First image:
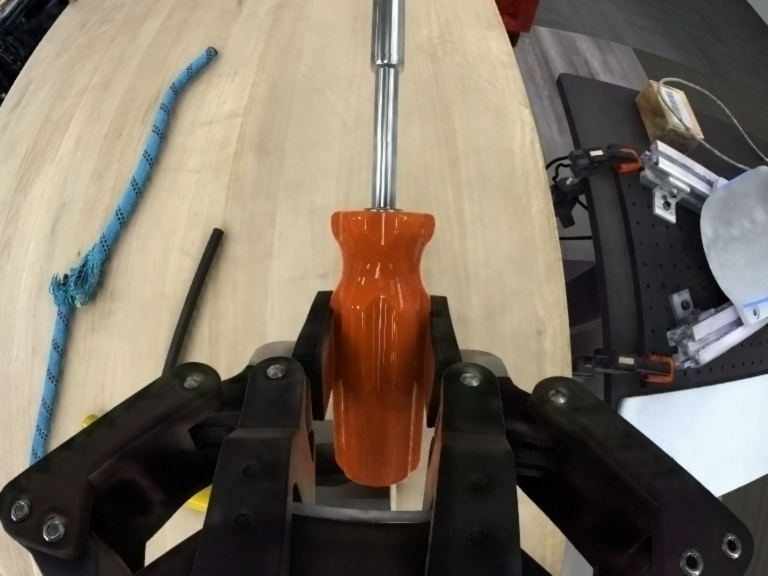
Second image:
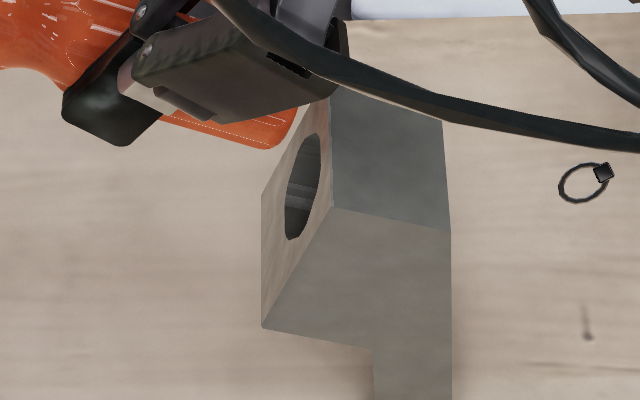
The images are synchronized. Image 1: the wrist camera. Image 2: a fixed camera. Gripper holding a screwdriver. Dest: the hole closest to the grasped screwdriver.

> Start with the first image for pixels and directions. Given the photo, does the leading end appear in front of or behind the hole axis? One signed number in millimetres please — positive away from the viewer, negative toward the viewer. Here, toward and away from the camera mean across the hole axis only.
-13
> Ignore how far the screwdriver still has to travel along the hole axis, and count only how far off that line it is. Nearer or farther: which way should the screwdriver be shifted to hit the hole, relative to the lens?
Farther
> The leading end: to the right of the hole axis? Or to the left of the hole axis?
Right
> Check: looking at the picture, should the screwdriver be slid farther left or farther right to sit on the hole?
Farther left
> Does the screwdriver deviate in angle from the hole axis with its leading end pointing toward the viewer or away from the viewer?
Away
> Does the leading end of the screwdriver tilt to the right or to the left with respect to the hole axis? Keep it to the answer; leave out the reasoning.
Left
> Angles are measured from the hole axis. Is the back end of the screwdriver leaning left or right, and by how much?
Right, 4°
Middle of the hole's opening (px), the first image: (328,463)
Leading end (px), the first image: (377,465)
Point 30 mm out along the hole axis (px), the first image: (318,396)
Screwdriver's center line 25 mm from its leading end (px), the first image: (378,405)
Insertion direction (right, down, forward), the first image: [0.05, 0.98, 0.17]
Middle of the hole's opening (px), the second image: (302,186)
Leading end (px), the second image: (291,103)
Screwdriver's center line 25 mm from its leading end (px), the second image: (205,76)
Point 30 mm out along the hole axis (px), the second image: (197,163)
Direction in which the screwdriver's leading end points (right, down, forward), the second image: [0.93, 0.27, 0.24]
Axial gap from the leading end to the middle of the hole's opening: 7 mm
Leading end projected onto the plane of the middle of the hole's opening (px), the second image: (313,108)
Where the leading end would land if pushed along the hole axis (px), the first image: (378,479)
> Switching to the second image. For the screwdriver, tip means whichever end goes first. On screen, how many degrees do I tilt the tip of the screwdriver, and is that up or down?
4°, up
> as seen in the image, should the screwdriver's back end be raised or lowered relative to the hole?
it should be lowered.
